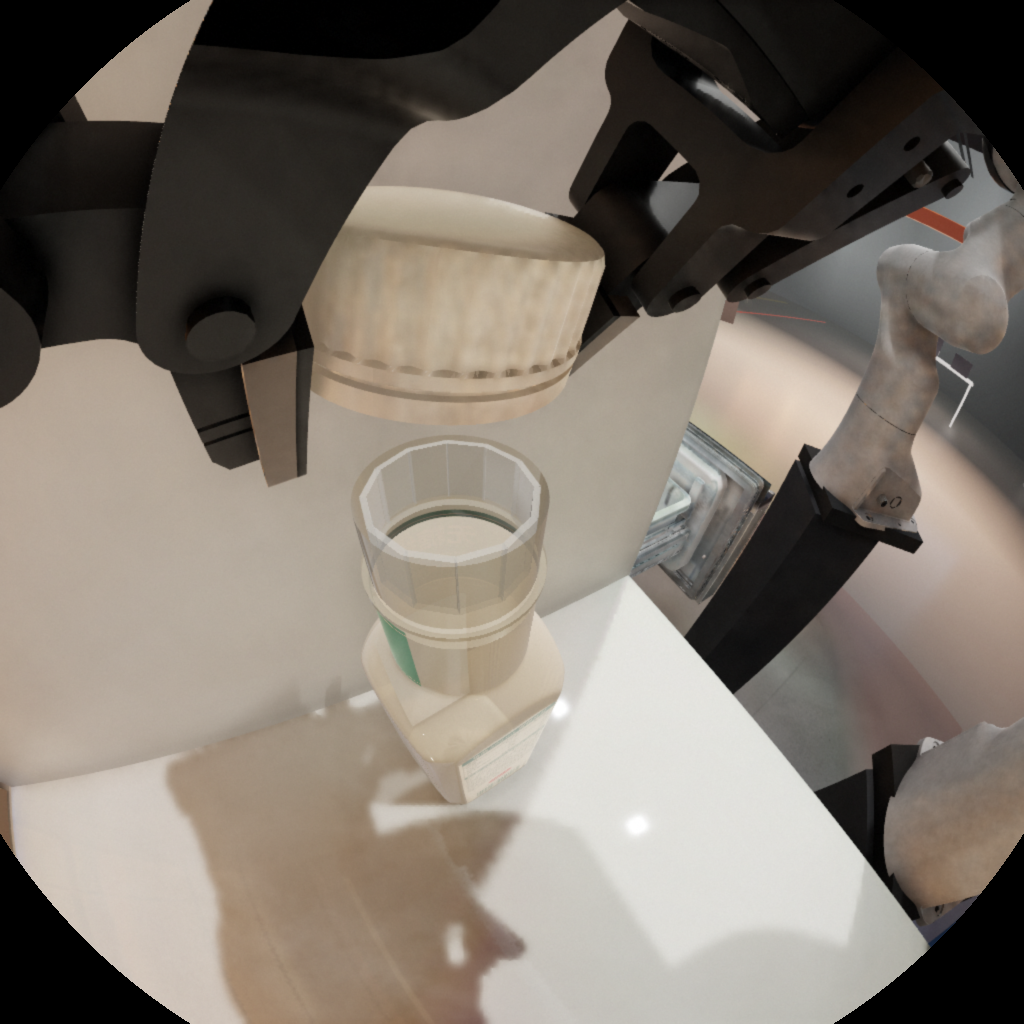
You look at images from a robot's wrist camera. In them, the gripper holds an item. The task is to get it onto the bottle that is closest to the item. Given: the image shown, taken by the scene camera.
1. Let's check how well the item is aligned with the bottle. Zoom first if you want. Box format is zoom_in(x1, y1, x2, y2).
zoom_in(50, 80, 650, 680)
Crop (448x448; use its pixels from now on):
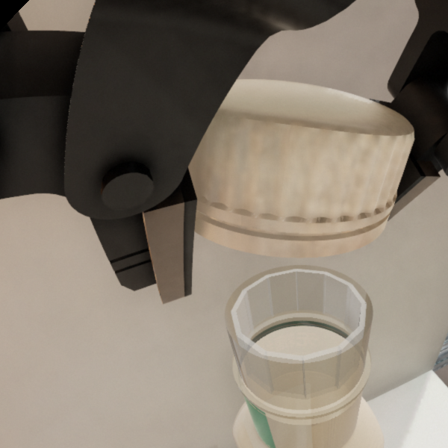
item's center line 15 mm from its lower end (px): [295, 118]
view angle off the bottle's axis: 49 degrees
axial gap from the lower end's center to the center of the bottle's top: 32.0 mm
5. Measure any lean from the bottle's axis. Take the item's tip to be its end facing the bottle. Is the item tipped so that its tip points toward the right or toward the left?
Its tip points toward the left.
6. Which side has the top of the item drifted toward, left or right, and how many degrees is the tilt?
Right, 9°
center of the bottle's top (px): [298, 306]
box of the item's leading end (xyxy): [175, 155, 386, 258]
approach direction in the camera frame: [-0.07, 0.73, 0.69]
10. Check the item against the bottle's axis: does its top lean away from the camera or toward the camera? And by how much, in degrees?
toward, 8 degrees
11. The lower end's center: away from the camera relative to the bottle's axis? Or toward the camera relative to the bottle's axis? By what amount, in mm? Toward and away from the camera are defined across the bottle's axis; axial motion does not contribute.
toward, 3.2 mm
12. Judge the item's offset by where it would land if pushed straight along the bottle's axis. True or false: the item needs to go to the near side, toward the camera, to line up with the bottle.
False
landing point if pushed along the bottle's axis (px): [289, 315]
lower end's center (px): [283, 192]
